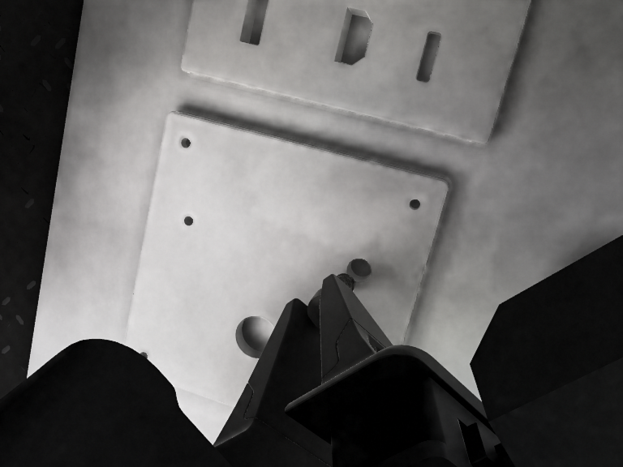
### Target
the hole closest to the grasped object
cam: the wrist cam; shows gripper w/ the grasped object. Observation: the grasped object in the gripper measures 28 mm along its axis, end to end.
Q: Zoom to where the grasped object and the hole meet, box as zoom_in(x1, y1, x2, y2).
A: zoom_in(300, 220, 400, 320)
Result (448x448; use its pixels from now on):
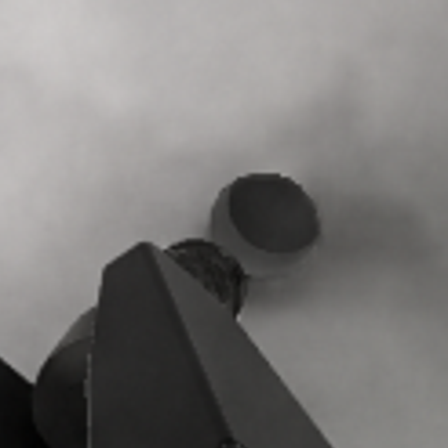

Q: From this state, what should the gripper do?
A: Tilt the grasped object's back end 3° to the right and 7° toward the top of the picture, pivoting on its leading end. Shift the grasped object 5 mm to the right and 5 mm toward the top of the picture. Then guide it straight in.
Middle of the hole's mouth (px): (264, 225)
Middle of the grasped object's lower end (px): (199, 283)
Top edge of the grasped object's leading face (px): (198, 236)
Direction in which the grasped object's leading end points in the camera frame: [0.27, -0.26, 0.93]
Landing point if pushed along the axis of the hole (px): (203, 277)
